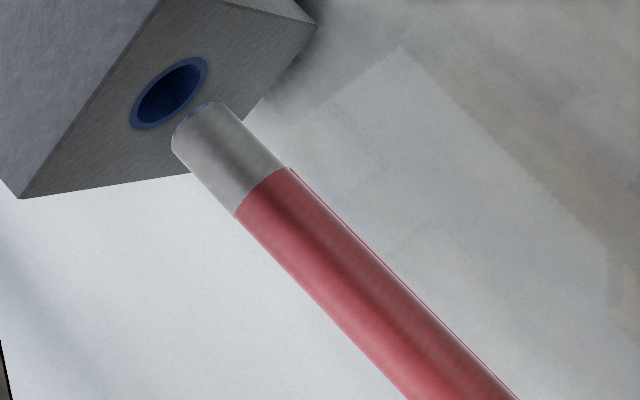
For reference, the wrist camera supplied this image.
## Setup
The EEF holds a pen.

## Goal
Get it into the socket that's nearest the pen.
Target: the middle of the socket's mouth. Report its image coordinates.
(169, 94)

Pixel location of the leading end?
(194, 123)

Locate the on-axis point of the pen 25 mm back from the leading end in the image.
(301, 234)

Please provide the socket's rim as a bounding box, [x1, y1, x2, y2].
[137, 64, 200, 123]

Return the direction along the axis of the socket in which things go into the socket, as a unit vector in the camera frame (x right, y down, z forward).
[-0.68, -0.71, 0.19]

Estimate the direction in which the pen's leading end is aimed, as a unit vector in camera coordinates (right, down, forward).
[-0.69, -0.70, 0.18]

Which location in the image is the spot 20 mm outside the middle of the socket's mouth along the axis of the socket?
(253, 184)

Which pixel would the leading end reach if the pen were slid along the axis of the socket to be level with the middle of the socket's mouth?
(173, 101)

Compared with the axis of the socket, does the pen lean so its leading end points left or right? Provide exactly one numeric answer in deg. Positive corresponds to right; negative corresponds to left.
-1
